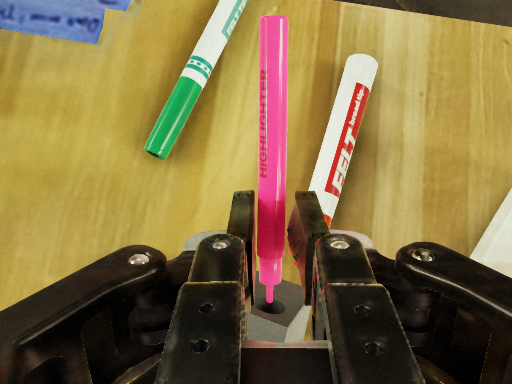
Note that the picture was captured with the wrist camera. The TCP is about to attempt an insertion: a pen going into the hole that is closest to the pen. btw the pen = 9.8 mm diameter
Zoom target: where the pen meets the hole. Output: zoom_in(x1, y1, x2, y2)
zoom_in(210, 190, 360, 340)
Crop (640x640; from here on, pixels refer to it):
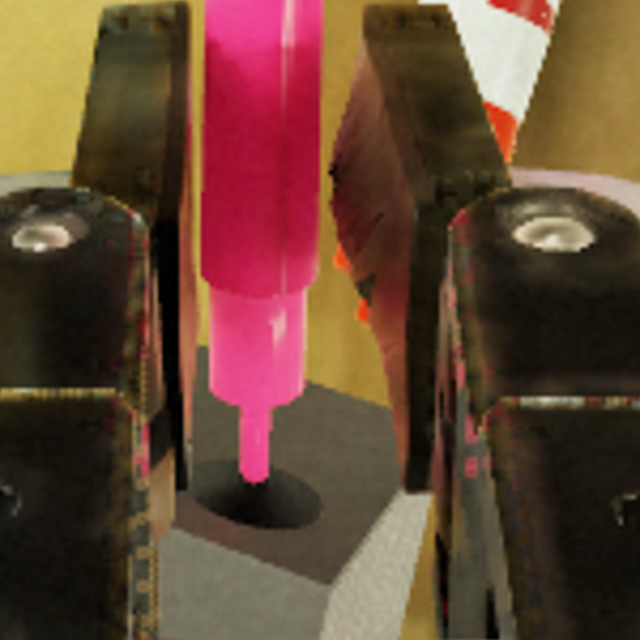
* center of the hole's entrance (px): [253, 493]
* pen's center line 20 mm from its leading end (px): [257, 271]
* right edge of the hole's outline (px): [323, 510]
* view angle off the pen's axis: 57 deg
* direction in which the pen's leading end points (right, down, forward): [0.00, 0.95, 0.30]
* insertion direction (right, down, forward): [-0.19, 0.96, 0.18]
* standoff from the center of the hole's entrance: 2.3 mm
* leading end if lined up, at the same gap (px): [258, 469]
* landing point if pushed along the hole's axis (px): [249, 505]
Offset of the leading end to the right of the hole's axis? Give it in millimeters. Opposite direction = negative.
-0.1
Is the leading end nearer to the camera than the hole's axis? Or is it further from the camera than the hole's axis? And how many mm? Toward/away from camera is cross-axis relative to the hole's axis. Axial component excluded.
2.4 mm nearer
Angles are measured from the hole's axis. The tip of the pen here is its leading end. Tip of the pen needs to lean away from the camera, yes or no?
No
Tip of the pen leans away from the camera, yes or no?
Yes
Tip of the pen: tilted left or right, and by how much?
Right by 10°
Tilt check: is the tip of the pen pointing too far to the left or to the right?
right
